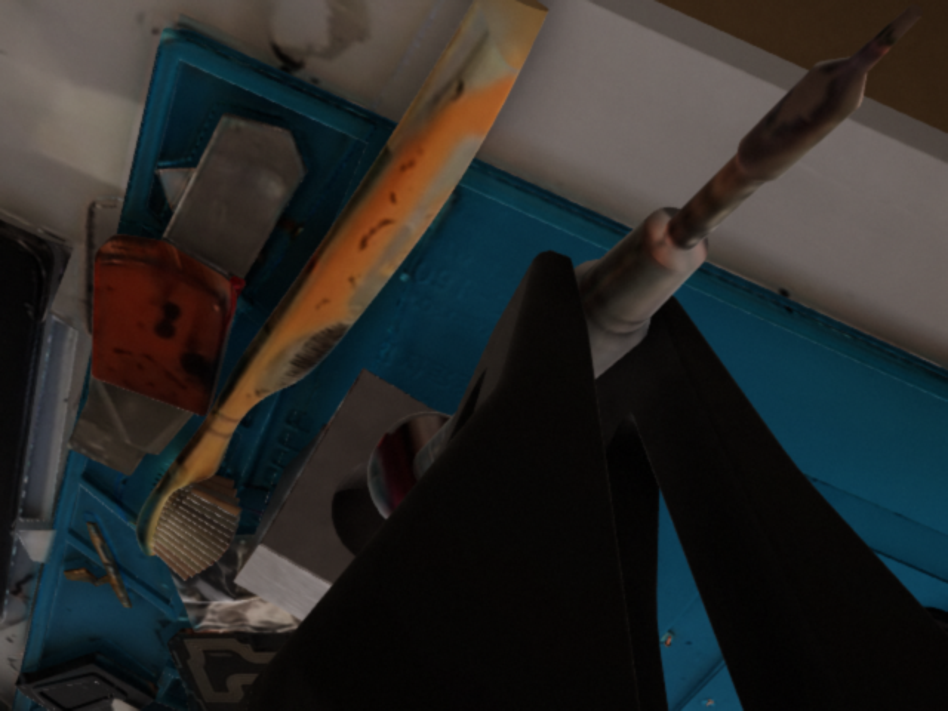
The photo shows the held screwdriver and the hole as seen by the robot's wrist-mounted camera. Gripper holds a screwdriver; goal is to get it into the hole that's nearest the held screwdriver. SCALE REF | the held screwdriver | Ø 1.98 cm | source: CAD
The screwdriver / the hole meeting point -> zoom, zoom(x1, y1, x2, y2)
zoom(230, 350, 550, 670)
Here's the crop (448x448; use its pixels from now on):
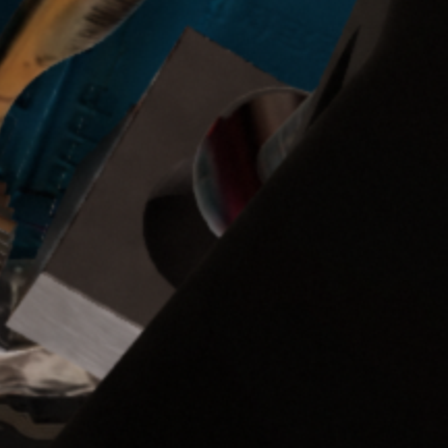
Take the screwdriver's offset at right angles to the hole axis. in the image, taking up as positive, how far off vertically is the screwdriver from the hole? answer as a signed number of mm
-5 mm
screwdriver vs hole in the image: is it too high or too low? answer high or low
low
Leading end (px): [273, 181]
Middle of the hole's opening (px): [218, 226]
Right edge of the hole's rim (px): [292, 230]
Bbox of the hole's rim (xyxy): [143, 152, 292, 302]
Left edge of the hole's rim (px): [142, 221]
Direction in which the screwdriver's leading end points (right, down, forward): [-0.29, 0.34, 0.89]
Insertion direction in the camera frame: [-0.29, 0.32, 0.90]
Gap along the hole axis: 52 mm
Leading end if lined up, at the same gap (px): [312, 141]
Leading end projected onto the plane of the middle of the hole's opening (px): [185, 259]
